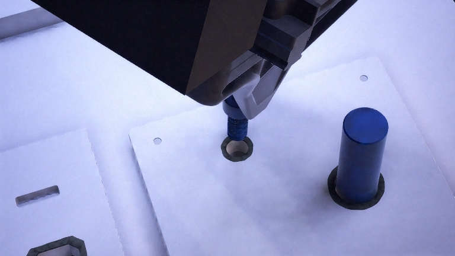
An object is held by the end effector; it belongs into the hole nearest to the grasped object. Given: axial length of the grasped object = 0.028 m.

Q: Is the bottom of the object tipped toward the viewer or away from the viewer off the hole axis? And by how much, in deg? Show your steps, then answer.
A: If it were straight, the object would be seen about 33° from end-on
It's seen about 32° from end-on
Its tail end leans 33 - 32 = 1° toward the viewer, so its bottom points away from the viewer
Answer: 1° away
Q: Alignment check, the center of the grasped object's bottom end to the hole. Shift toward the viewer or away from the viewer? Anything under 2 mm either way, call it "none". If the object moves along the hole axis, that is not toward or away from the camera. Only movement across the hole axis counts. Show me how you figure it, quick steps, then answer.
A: Bottom at (237, 133), hole at (237, 147)
Gap along the axis ≈ 0.7 mm
Pushed straight in, it lands at (237, 134)
Its miss has a component of 13.0 px away from the viewer
Scale that way ≈ 2.1 px/mm
Offset = 13.0 / 2.1 = 6.2 mm
Answer: toward
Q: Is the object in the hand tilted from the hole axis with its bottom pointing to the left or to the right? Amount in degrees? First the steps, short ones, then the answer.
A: Bottom at (237, 133)
10 mm back along its center line: (237, 120)
If it were straight, that would be at (236, 119)
The difference has a component of 1.4 px to the right
At about 2.54 px/mm, that's 1.4 / 2.54 = 0.6 mm
Its tail end leans asin(0.6 / 10) = 3° that way, so its bottom points to the left
Answer: 3° left
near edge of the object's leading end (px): (237, 142)
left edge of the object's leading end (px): (227, 133)
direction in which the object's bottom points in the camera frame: [-0.02, 0.53, 0.85]
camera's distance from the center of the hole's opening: 37.4 cm
